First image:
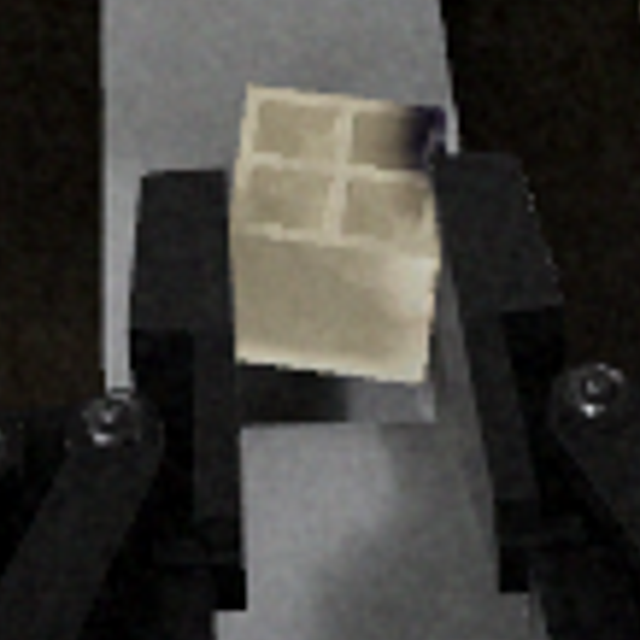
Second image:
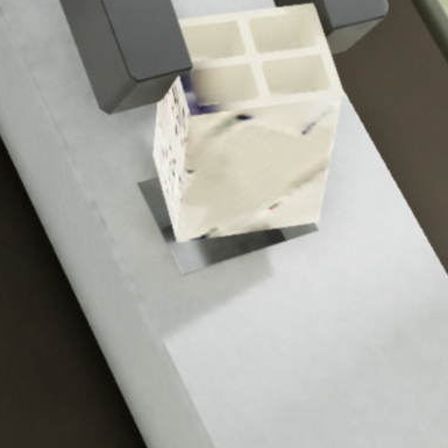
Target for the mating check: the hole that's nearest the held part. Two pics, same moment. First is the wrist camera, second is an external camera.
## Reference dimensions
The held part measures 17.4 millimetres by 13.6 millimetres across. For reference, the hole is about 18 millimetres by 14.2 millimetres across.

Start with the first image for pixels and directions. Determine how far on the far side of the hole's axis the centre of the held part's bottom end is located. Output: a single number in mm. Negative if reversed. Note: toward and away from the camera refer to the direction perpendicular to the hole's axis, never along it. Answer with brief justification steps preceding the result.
The first image: bottom at [333, 298], hole at [330, 346]
The second image: bottom at [235, 186], hole at [227, 206]
Let g be the gap along the axis, d the offset away from the first image's camera, and s the offset to the right in the first image
s ≈ -0.1 mm
In the first image it looks 4.1 mm out along the axis: 0.42 g + 0.91 d = 4.1
In the second image it looks 2.5 mm out along the axis: 0.58 g - 0.77 d - 0.28 s = 2.5
Solving: g = 6.4 mm, d = 1.6 mm
=> 1.6

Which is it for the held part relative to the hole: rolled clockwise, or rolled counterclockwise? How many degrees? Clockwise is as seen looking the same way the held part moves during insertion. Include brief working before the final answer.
Across its bottom, its midline runs from [239, 286] to [427, 311]
Matched to the hole, that would run from [239, 302] to [427, 294]
So it's rolled about 10° clockwise
=> 10 degrees clockwise

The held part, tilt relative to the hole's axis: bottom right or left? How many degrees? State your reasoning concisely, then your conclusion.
Bottom at [333, 298]
20 mm back along its center line: [339, 192]
If it were straight, that would be at [341, 189]
The difference has a component of 2.2 px left
At about 11.73 px/mm, that's 2.2 / 11.73 = 0.2 mm
Its rear end leans asin(0.2 / 20) = 1° that way, so its bottom points right
=> 1 degree right

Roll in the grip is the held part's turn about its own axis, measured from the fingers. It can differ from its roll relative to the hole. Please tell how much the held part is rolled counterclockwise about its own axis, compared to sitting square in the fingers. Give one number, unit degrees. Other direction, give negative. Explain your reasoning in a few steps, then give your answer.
Across its bottom, its midline runs from [239, 286] to [427, 311]
Square in the fingers, that would run from [238, 301] to [427, 296]
So it's rolled about 9° clockwise
=> -9

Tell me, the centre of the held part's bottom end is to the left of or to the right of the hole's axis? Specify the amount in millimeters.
0.1 mm left

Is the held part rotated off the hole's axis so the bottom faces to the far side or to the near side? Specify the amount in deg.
1 degree to the far side
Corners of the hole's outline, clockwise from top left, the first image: [231, 277], [417, 271], [435, 419], [238, 427]
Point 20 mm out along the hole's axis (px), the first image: [339, 242]
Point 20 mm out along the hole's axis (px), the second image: [240, 107]
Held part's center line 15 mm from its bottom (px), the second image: [246, 108]
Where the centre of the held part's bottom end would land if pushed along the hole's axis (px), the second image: [231, 217]
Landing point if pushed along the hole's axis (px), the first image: [330, 330]
